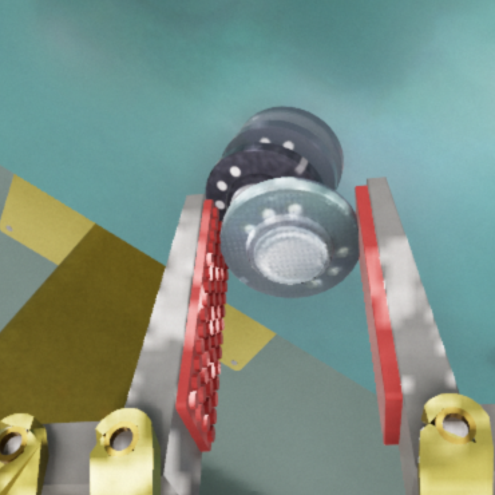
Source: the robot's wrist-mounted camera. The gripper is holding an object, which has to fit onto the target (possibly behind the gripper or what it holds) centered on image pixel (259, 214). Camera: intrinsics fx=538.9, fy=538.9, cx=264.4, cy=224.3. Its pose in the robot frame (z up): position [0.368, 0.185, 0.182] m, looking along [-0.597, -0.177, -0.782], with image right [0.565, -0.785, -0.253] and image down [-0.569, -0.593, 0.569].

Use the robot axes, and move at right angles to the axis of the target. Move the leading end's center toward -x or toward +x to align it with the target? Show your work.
Move to the right ≈ -10.1 mm, along [0.31, -0.95, 0.00]
Move further from the camera ≈ 5.7 mm, along [-0.95, -0.31, 0.00]
x: -10.1 × 0.31 + 5.7 × -0.95 = -8.5 mm
So: -x

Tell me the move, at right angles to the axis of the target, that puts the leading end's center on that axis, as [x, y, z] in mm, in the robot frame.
[-8.5, 7.8, 0.0]

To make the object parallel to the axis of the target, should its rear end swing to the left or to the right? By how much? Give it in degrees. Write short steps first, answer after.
Leading end at (290, 235)
10 mm back along its center line: (289, 259)
If it were straight, that would be at (281, 258)
The difference has a component of 7.7 px to the right
At about 4.03 px/mm, that's 7.7 / 4.03 = 1.9 mm
Its rear end leans asin(1.9 / 10) = 11° that way, so its leading end points to the left
So: Left, 11°

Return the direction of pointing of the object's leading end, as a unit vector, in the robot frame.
[-0.11, 0.16, -0.98]

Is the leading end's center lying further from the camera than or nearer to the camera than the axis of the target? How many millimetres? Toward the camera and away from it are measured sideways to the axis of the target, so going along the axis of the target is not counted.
Nearer, 5.7 mm
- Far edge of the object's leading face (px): (269, 283)
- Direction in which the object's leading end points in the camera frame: [0.06, -0.59, 0.80]
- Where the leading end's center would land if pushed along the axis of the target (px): (298, 213)
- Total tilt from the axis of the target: 11°
